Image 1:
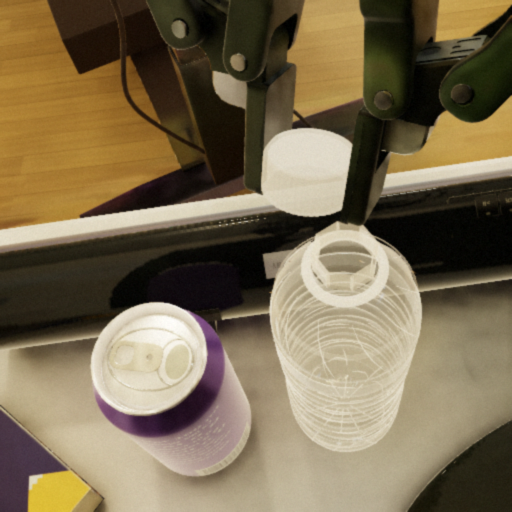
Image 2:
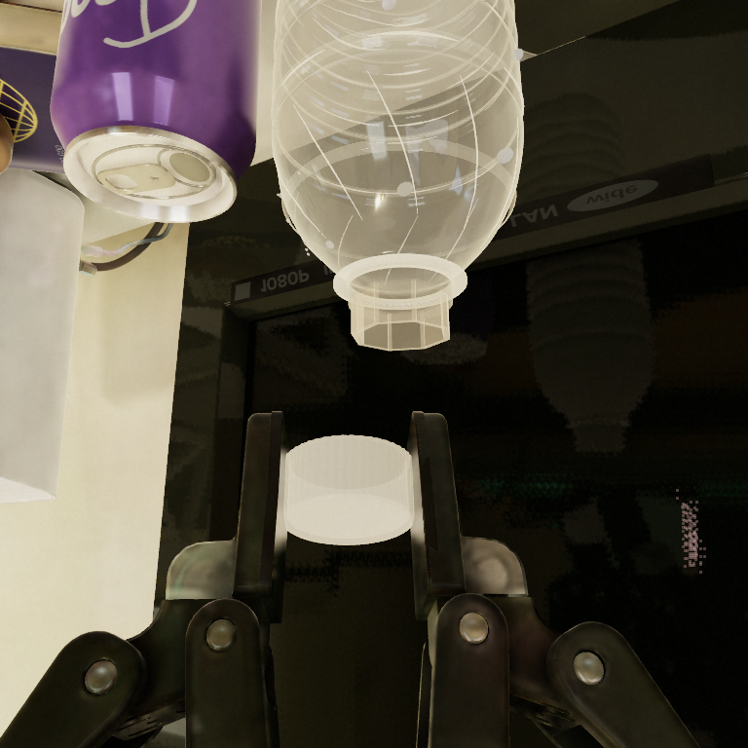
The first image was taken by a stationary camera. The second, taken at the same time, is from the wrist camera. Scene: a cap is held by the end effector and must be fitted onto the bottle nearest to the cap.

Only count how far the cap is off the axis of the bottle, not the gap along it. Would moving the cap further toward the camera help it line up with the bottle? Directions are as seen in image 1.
Yes
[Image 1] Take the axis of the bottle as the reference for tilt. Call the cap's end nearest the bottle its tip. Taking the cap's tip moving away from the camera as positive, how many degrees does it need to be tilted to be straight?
18°
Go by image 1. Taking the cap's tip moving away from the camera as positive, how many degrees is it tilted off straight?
-18°
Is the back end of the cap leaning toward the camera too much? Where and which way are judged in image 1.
No
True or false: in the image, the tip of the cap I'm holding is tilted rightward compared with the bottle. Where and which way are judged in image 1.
False
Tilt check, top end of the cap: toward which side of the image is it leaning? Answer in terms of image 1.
Right
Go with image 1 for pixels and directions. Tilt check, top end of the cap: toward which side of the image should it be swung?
Left
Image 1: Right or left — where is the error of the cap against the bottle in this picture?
Left
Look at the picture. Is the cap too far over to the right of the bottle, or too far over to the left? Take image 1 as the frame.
left
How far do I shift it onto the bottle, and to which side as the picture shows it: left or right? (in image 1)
11.5 mm to the right
